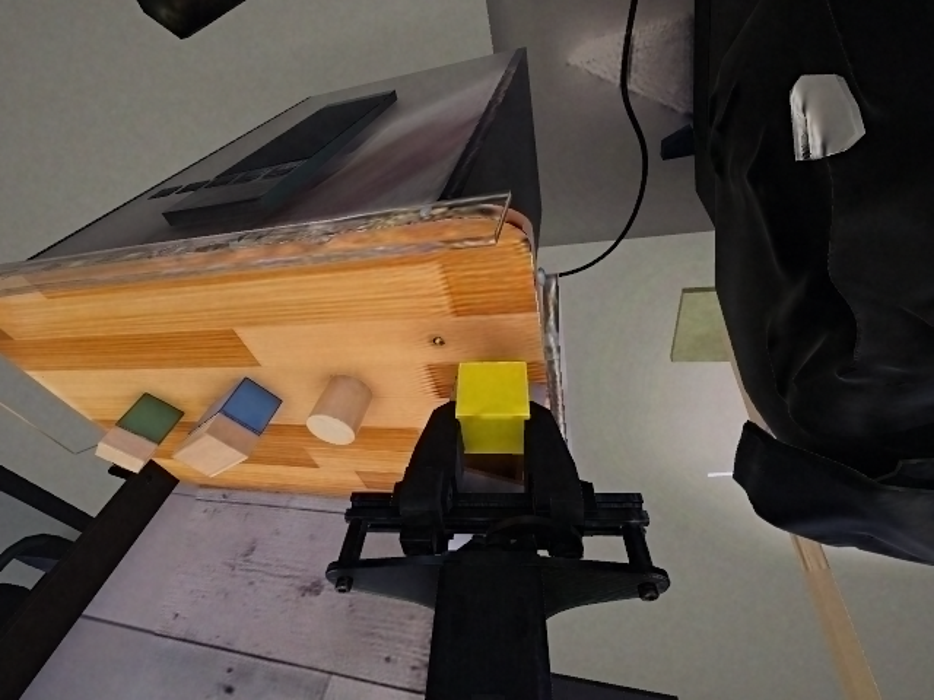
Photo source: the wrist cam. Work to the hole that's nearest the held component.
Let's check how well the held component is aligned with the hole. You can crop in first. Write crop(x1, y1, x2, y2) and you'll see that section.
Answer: crop(410, 370, 560, 520)
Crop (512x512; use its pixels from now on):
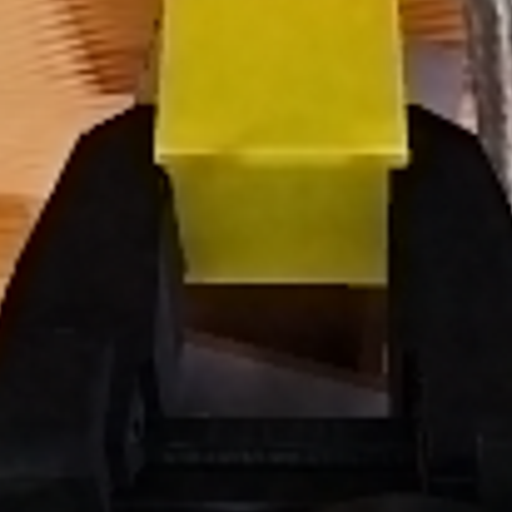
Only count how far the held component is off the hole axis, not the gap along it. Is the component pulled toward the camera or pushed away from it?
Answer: pushed
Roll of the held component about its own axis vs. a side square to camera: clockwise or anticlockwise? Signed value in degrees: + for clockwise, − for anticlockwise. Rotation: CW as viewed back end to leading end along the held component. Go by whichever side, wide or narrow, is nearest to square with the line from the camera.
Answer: +3
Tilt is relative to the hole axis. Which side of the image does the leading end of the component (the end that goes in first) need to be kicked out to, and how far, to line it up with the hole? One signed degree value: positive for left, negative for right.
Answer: 13°
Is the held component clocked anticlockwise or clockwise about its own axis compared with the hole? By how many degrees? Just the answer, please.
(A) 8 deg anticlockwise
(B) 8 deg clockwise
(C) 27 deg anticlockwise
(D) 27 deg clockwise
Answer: A
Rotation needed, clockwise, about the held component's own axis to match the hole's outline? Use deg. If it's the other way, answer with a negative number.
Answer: +8
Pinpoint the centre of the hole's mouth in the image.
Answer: [275, 236]
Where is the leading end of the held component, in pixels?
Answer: [285, 191]
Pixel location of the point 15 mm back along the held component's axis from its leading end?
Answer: [282, 123]
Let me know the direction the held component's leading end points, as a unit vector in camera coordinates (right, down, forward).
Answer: [0.08, 0.71, 0.70]
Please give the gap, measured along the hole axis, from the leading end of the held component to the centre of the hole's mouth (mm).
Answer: 4.8
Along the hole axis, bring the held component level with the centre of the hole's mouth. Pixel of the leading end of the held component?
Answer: [278, 210]
